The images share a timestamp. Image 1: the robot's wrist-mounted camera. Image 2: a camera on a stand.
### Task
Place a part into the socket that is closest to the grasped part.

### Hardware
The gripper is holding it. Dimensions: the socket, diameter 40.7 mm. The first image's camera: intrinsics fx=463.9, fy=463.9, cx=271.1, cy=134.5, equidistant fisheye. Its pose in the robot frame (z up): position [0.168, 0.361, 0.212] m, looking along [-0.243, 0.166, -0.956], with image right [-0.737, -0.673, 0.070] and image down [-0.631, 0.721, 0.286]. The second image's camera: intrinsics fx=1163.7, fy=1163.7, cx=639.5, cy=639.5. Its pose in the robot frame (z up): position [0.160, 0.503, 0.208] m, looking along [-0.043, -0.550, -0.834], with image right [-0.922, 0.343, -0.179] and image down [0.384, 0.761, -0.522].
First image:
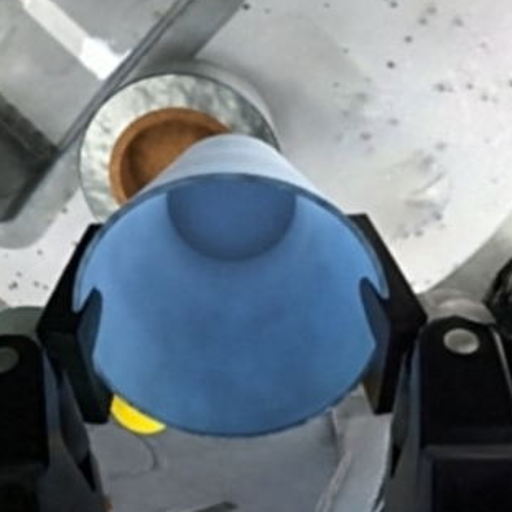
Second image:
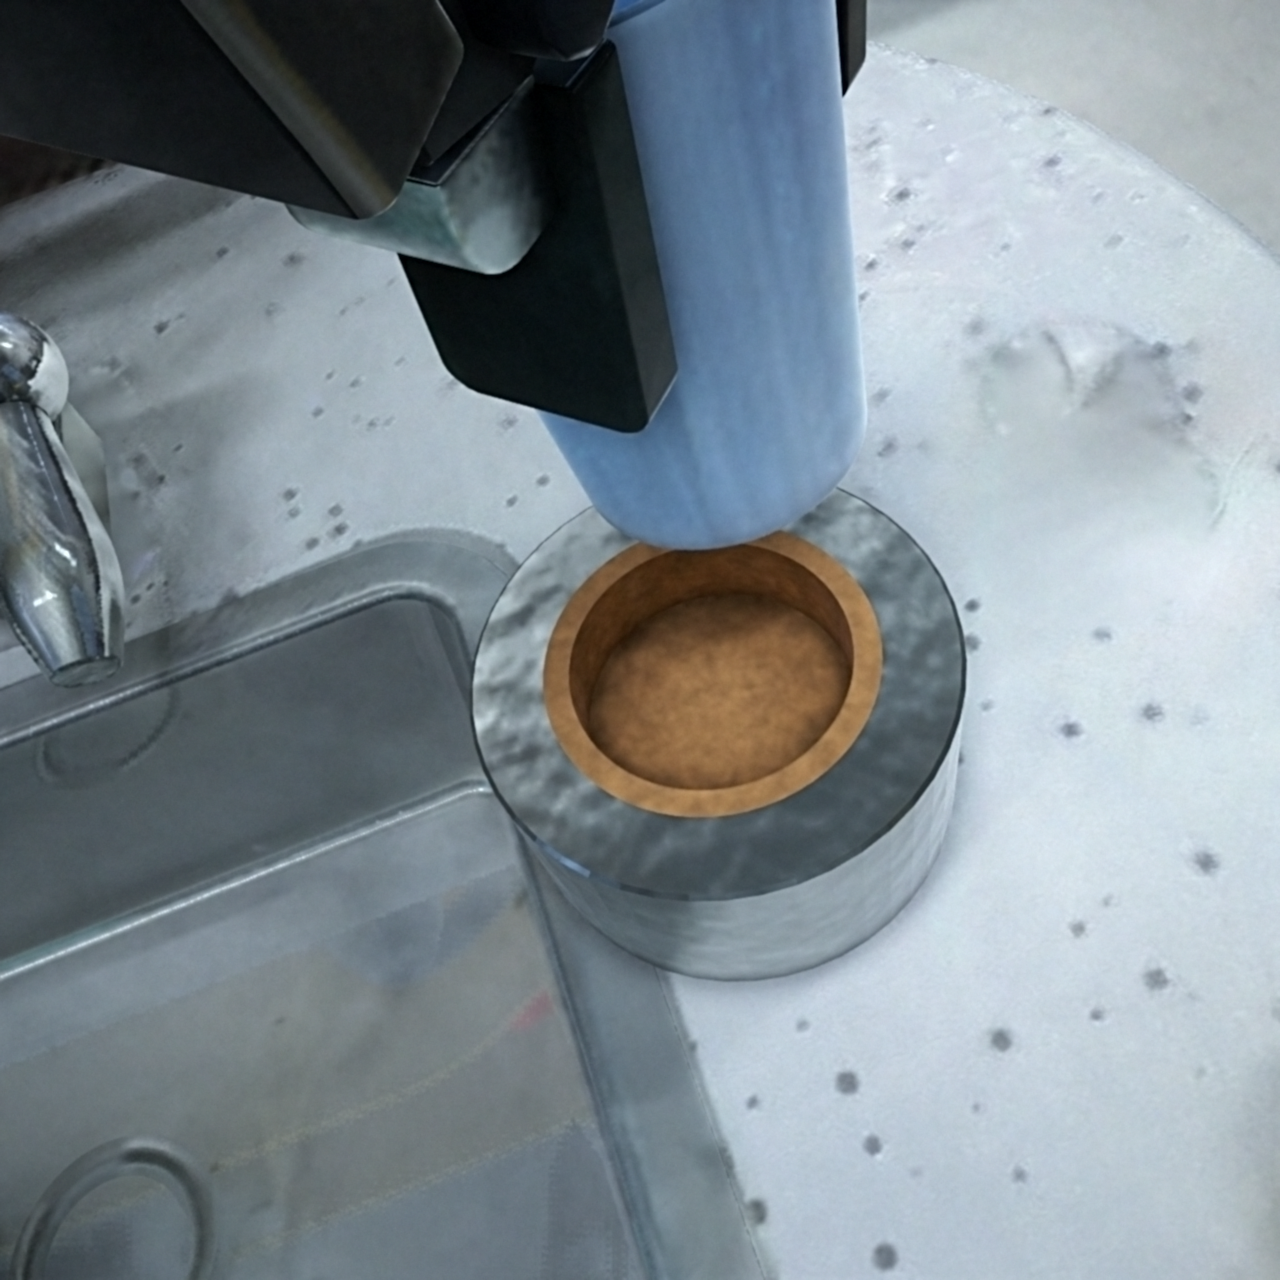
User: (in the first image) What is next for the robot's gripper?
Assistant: Tilt the part's tail end 7.6° to the far side, pivoting on its leading end. Move the part 17.3 mm left and 6.8 mm to the far side. Then push it straight in.
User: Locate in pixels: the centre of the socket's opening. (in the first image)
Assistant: [178, 177]
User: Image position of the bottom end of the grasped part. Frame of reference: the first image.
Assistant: [231, 199]
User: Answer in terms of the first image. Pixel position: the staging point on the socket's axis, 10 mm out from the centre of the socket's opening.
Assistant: [174, 189]
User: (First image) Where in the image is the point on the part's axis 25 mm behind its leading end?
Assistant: [231, 231]
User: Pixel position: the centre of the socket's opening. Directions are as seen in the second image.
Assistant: [708, 658]
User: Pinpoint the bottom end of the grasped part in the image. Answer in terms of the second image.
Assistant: [722, 441]
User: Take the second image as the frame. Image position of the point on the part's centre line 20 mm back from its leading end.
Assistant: [683, 323]
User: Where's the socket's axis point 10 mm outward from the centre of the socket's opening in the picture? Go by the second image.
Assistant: [698, 620]
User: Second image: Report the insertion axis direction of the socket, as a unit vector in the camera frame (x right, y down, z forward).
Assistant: [0.18, 0.52, 0.83]
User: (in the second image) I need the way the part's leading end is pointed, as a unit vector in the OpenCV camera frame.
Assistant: [0.29, 0.57, 0.77]
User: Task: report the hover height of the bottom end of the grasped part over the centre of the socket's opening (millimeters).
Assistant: 25.2
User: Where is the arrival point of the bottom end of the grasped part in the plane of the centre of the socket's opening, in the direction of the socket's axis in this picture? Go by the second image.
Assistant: [742, 553]
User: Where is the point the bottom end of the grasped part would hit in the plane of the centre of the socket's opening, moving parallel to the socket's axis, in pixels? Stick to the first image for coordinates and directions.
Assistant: [232, 168]
